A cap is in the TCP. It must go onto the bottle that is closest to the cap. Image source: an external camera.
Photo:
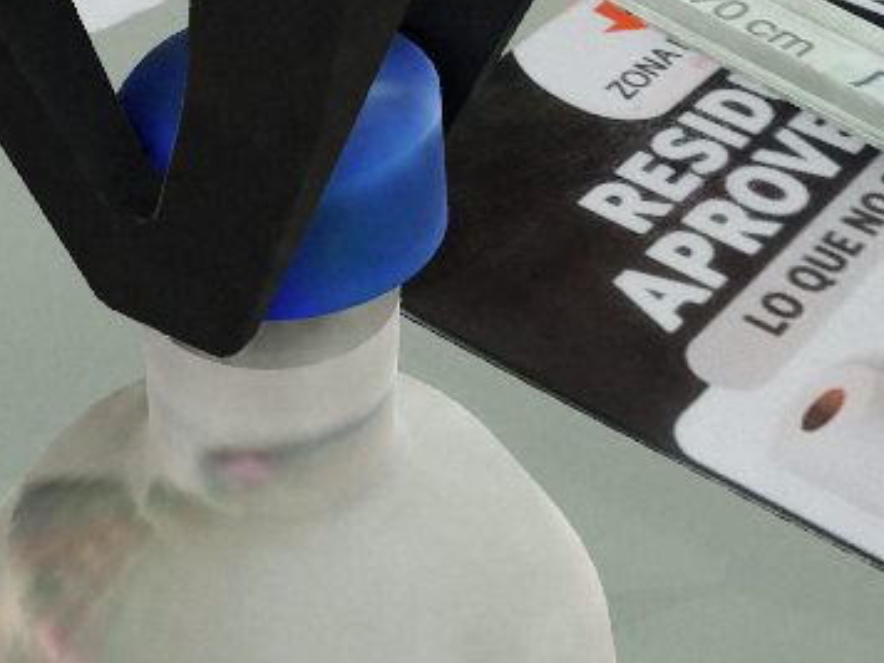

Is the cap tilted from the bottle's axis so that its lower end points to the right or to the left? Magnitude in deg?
right, 5°
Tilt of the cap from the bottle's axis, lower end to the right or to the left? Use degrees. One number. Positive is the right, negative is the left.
+5
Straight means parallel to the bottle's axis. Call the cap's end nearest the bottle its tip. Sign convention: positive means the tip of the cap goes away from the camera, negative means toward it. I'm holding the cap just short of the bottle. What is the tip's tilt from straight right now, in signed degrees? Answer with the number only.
-3
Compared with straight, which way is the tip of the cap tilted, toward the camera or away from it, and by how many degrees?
Toward the camera, 3°
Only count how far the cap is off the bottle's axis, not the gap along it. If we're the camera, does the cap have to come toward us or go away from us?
away from us
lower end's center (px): (290,222)
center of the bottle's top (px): (271,282)
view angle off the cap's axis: 55°
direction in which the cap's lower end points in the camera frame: [0.06, 0.80, 0.59]
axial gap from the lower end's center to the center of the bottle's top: 7.9 mm
